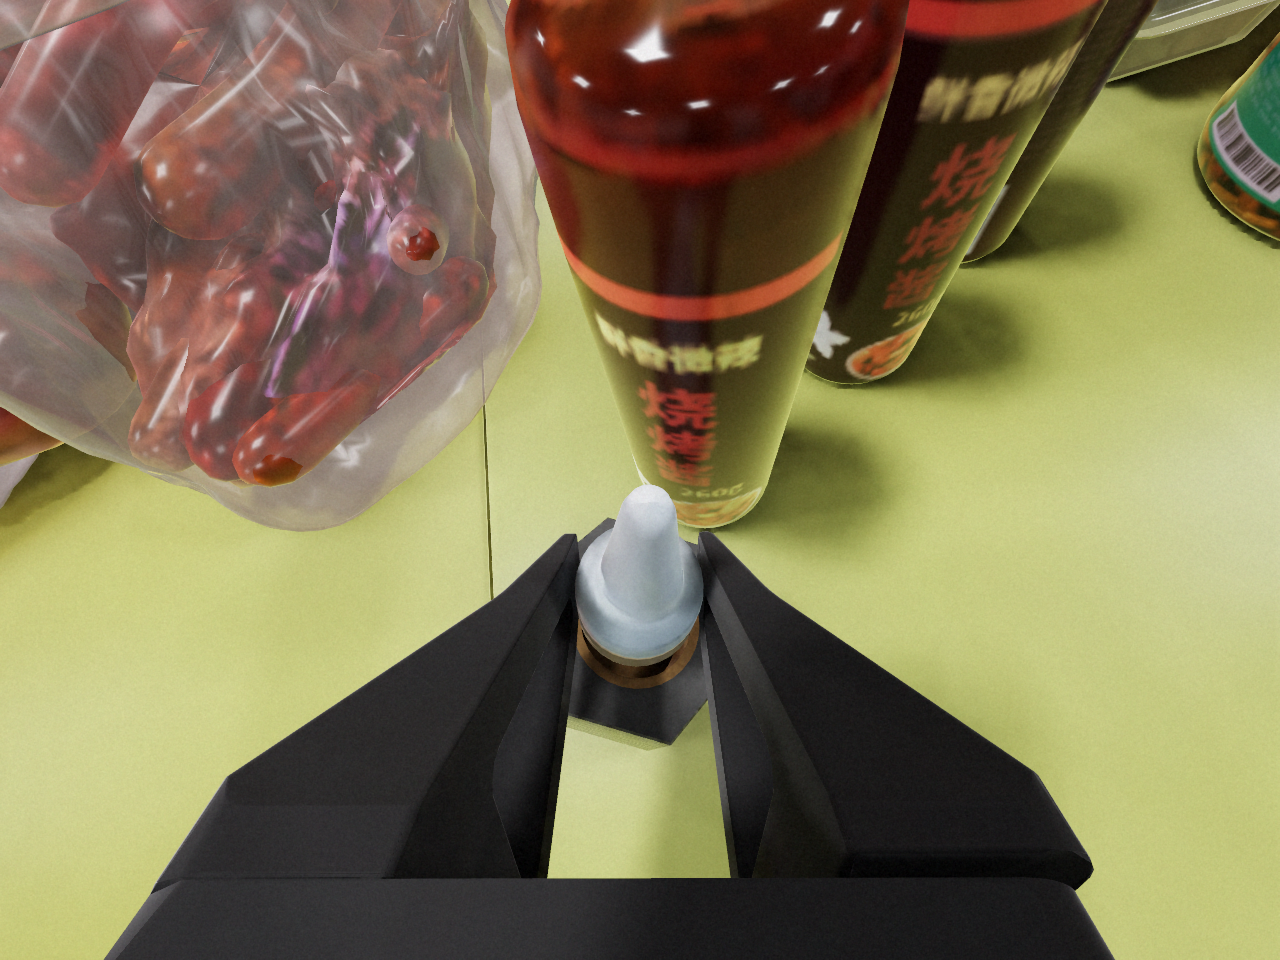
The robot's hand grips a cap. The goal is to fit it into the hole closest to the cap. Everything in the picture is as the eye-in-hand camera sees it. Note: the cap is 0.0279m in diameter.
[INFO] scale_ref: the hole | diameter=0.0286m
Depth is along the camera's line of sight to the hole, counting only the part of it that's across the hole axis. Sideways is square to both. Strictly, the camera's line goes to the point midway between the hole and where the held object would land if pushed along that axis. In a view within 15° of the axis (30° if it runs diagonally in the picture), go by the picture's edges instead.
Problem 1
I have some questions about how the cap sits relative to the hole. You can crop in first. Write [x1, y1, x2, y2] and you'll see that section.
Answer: [490, 480, 790, 780]
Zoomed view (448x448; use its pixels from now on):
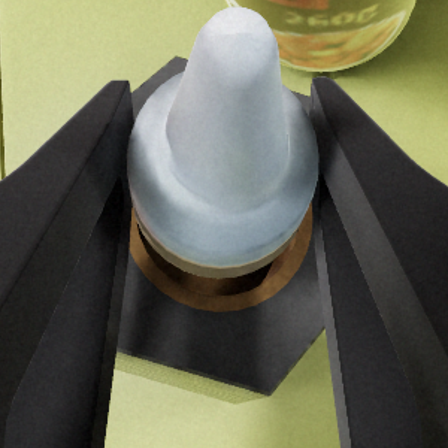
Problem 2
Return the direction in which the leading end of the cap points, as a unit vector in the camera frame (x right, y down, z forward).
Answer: [-0.04, 0.46, 0.89]
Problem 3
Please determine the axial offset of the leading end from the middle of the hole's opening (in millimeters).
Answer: 10.7
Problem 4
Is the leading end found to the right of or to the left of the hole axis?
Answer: left
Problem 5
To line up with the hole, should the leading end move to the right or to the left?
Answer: right
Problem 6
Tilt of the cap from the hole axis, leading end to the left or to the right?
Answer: right
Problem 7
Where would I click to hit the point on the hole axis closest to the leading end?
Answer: (229, 190)
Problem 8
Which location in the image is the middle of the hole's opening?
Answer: (218, 207)
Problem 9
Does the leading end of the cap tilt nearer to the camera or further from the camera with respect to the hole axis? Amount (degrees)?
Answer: 6.5° further
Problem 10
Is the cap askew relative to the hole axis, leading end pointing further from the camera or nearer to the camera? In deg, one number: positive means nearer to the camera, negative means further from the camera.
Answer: -6.5
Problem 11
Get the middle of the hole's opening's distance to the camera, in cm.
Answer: 13.6 cm
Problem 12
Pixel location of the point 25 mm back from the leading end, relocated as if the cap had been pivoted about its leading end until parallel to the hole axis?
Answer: (250, 134)
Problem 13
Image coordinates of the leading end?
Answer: (219, 187)
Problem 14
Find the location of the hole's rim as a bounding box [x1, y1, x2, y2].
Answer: [135, 129, 298, 295]
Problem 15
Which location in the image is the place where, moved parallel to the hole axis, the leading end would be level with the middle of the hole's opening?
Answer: (208, 205)
